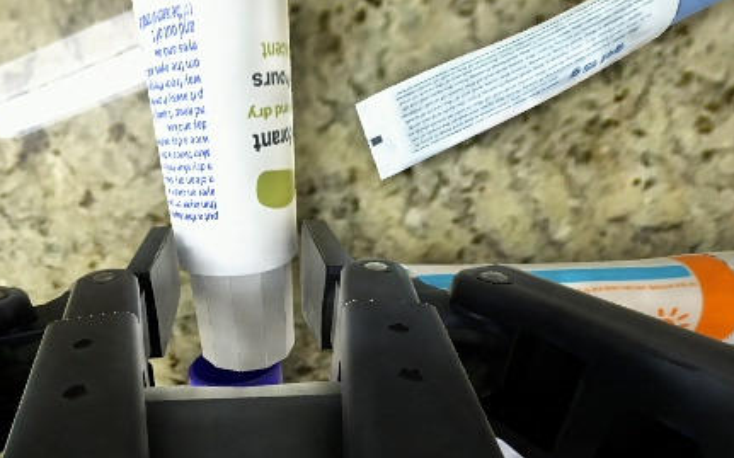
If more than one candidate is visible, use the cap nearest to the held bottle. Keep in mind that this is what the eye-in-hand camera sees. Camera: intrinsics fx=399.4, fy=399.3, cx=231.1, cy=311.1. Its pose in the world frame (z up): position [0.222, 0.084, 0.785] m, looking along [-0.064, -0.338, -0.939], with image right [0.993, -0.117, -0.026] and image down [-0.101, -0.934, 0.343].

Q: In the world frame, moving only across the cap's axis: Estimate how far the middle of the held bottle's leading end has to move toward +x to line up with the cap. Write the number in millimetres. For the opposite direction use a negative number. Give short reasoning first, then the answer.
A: Move to the right ≈ -5.7 mm, along [1.00, 0.00, -0.06]
Move further from the camera ≈ 14.5 mm, along [-0.06, -0.01, -1.00]
x: -5.7 × 1.0 + 14.5 × -0.06 = -6.6 mm
Final answer: -6.6

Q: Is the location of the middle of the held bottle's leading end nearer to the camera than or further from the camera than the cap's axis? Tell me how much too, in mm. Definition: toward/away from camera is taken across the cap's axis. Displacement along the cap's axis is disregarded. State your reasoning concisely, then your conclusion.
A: Leading end at (247, 343), cap at (234, 362)
Gap along the axis ≈ 14.1 mm
Pushed straight in, it lands at (251, 378)
Its miss has a component of 17.8 px nearer to the camera
Scale that way ≈ 1.23 px/mm
Offset = 17.8 / 1.23 = 14.5 mm
Final answer: Nearer, 14.5 mm

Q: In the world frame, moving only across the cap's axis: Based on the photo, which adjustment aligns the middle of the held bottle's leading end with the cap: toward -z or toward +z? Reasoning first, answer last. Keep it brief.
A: Move to the right ≈ -5.7 mm, along [1.00, 0.00, -0.06]
Move further from the camera ≈ 14.5 mm, along [-0.06, -0.01, -1.00]
z: -5.7 × -0.06 + 14.5 × -1.0 = -14.2 mm
Final answer: -z

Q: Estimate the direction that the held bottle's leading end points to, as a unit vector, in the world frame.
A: [-0.01, -0.99, -0.14]

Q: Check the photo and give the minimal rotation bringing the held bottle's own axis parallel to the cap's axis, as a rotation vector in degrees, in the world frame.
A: [-9, 0, 1]

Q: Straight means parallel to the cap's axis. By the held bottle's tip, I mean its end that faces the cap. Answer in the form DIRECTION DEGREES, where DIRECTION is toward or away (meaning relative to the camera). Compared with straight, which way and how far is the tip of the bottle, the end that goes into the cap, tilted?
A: away 9

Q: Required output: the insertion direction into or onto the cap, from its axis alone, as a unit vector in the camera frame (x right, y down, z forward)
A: [0.12, 0.94, 0.33]

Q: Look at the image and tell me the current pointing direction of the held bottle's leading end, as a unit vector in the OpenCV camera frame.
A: [0.11, 0.88, 0.47]

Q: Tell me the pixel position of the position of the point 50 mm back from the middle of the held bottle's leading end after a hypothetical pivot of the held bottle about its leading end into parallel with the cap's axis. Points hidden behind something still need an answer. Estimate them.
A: (230, 196)

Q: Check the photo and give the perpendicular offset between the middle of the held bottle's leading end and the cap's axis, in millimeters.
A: 15.6 mm
